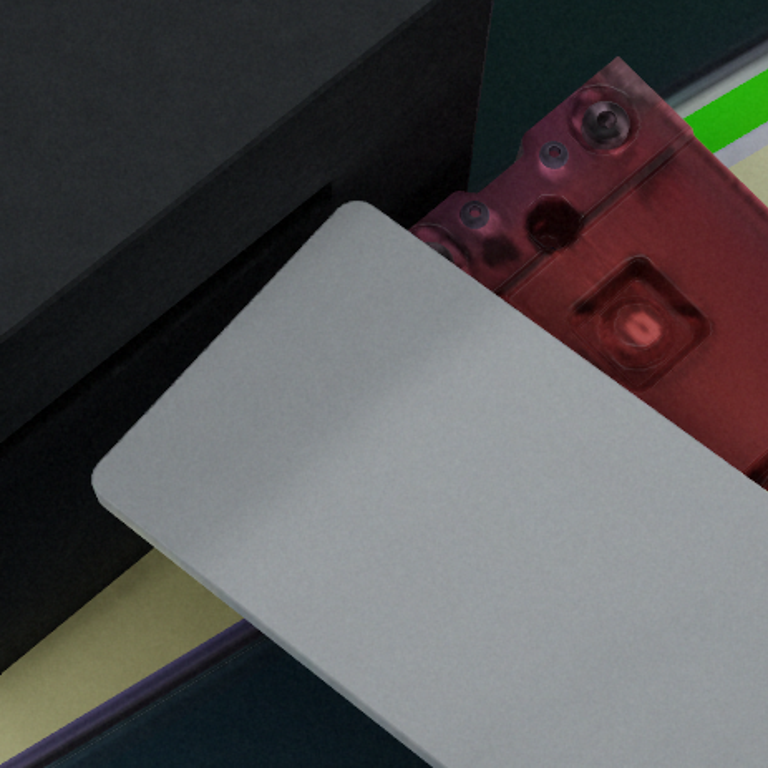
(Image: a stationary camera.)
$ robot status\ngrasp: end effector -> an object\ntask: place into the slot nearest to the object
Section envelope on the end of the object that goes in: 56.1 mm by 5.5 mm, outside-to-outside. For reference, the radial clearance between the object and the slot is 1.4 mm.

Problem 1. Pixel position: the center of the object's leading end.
[221, 339]
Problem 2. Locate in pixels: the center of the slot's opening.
[169, 320]
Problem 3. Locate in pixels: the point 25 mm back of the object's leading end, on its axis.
[360, 444]
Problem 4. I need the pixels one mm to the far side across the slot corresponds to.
2.2
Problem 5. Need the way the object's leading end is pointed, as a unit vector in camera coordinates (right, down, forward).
[-0.78, -0.57, 0.27]
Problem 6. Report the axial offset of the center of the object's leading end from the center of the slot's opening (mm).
6
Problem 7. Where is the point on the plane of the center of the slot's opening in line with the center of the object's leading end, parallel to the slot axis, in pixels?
[193, 308]
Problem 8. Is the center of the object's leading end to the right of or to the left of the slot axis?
right
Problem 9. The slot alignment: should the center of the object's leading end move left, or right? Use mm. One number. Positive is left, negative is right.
3
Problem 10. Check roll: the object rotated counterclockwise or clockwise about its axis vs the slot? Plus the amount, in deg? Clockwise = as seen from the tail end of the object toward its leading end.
0°
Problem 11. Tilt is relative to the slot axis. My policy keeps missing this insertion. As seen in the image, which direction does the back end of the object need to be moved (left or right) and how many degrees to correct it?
Left, 9 degrees
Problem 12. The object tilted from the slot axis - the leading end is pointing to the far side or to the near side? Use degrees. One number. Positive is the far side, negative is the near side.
5
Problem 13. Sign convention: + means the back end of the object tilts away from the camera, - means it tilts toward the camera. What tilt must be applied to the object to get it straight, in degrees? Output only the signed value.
+5
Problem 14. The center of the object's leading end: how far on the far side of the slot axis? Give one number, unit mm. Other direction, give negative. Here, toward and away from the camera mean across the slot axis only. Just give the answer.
3
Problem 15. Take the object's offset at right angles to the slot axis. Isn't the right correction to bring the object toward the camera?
Yes
